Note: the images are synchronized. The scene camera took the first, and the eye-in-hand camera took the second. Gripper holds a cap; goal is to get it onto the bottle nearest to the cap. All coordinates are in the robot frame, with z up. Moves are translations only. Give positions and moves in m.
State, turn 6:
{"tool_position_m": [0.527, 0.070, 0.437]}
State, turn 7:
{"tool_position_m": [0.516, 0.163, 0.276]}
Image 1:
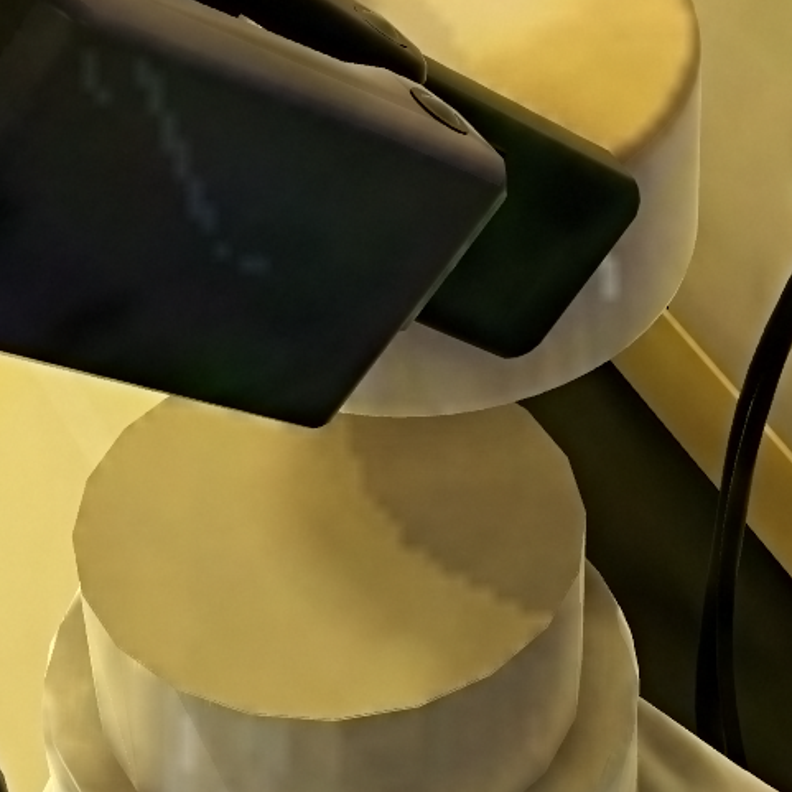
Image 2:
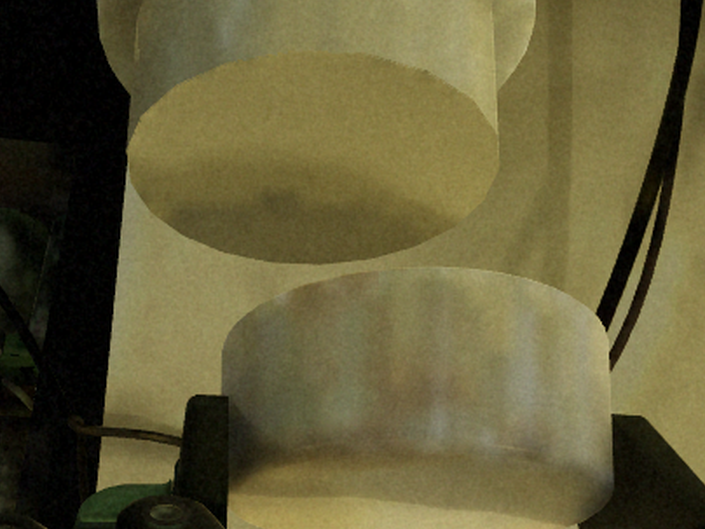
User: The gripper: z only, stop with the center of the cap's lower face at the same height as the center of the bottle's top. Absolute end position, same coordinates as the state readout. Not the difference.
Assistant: [0.516, 0.163, 0.257]
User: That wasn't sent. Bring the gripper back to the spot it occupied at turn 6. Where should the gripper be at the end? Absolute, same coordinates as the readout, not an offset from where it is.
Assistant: [0.527, 0.070, 0.437]
